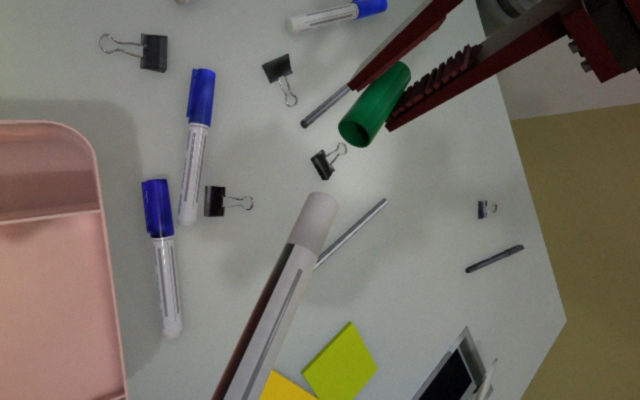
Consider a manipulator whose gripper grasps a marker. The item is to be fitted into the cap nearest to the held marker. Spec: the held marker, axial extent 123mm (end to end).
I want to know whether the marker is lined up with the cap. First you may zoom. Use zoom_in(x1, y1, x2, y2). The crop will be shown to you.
zoom_in(220, 70, 480, 330)
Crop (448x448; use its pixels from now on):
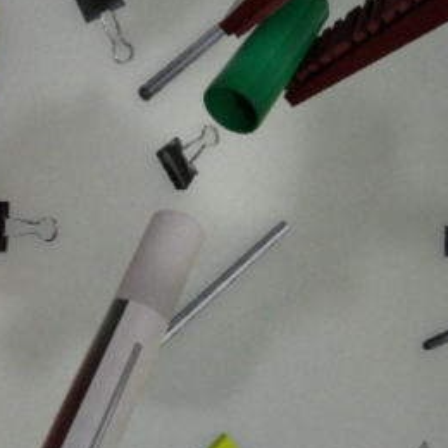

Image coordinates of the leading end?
x=179, y=225

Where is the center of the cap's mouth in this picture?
x=231, y=110

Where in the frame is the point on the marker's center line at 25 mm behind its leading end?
x=137, y=319

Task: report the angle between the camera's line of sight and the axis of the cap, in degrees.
53

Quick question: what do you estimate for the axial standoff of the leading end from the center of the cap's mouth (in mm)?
31.0

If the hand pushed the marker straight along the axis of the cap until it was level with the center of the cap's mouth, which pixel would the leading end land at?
x=241, y=134

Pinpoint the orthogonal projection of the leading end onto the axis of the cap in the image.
x=165, y=202

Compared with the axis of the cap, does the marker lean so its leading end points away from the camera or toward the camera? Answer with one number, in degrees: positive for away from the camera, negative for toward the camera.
3

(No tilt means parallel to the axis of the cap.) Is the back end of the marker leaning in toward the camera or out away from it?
toward

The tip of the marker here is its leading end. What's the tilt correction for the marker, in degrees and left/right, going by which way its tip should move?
9° right

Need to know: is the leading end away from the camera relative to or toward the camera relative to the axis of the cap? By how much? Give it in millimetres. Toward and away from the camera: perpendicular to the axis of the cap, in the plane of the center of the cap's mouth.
5.6 mm away

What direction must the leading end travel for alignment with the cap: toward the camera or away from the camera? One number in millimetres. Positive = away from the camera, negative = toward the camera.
-5.6
